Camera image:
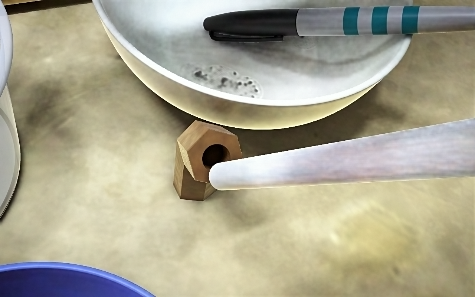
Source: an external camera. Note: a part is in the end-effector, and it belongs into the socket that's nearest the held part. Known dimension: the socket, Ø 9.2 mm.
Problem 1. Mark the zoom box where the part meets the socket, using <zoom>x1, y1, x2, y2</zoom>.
<zoom>180, 120, 300, 240</zoom>
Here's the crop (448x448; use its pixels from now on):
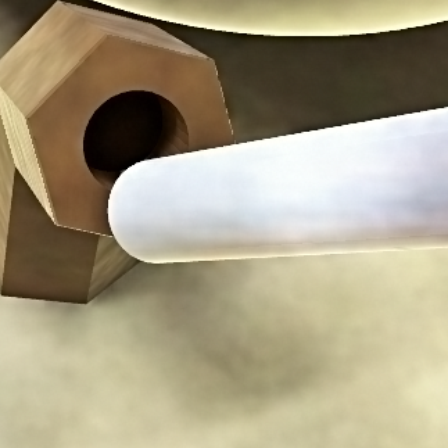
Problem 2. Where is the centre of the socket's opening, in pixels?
[136, 143]
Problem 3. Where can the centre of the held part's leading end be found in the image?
[152, 211]
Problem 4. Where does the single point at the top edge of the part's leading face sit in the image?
[147, 160]
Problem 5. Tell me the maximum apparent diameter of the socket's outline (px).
108 px
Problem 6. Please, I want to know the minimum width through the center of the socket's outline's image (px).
103 px
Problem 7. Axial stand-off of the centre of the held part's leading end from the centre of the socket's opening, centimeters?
0.9 cm
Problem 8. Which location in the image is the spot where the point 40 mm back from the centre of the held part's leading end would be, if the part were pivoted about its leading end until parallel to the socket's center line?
[289, 357]
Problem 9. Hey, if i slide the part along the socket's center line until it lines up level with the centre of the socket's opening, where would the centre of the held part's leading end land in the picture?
[131, 188]
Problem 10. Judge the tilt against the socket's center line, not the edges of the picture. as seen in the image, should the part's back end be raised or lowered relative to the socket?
it should be lowered.
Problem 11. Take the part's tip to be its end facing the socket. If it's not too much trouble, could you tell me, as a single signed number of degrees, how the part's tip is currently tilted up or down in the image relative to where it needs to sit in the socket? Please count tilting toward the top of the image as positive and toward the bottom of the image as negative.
-14°
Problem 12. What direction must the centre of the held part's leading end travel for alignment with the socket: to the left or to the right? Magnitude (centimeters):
0.0 cm
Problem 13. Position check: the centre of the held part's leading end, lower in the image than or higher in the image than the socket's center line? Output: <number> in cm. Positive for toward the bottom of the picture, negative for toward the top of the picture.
0.4
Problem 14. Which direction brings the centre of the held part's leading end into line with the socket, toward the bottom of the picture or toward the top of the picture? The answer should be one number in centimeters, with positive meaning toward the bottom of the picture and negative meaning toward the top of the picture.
-0.4
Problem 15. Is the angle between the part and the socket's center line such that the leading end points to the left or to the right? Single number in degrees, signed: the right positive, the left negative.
-13
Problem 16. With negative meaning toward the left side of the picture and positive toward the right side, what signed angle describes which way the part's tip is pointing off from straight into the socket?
-13°
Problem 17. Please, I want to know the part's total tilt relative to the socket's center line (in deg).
20 degrees
